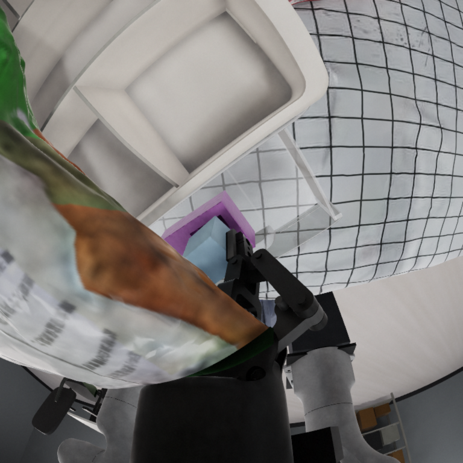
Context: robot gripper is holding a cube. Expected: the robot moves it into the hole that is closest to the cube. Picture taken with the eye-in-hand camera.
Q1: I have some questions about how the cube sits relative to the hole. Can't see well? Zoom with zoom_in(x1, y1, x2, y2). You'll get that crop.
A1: zoom_in(150, 170, 250, 270)
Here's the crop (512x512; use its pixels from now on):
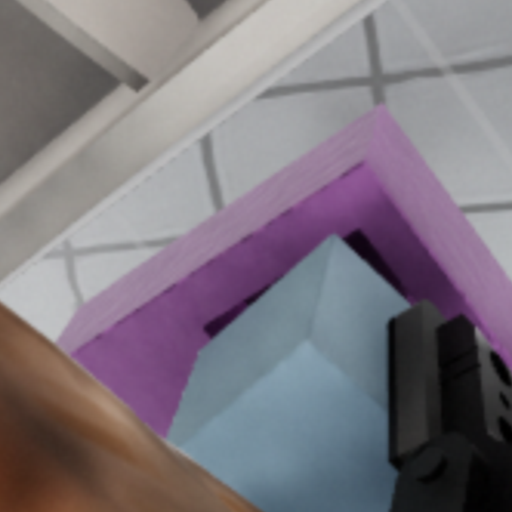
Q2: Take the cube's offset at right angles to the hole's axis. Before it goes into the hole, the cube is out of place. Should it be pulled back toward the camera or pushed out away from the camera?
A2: Pushed out
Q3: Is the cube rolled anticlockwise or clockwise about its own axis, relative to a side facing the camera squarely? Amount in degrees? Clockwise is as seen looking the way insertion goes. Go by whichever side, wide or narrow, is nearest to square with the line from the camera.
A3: clockwise, 35°
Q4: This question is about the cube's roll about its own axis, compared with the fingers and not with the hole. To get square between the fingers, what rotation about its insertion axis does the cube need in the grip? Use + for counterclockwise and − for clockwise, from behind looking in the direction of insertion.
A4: -9°
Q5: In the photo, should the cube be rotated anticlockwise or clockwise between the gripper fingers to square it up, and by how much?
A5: It should be rotated 9° clockwise between the fingers.
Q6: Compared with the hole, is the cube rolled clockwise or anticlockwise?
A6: anticlockwise
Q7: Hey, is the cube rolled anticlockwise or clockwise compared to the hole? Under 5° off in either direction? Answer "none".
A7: anticlockwise
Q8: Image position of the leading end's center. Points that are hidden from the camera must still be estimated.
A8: (335, 357)
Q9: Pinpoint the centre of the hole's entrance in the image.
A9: (337, 353)
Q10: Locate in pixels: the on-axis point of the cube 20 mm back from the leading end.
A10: (322, 422)
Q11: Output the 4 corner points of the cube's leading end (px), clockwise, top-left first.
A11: (198, 350), (334, 231), (475, 363), (337, 468)
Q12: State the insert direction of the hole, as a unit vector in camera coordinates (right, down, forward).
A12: [0.07, -0.47, 0.88]
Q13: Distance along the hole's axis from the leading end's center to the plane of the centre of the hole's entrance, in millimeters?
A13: 8.3 mm
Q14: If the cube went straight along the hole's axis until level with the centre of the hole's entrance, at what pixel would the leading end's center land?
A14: (341, 334)
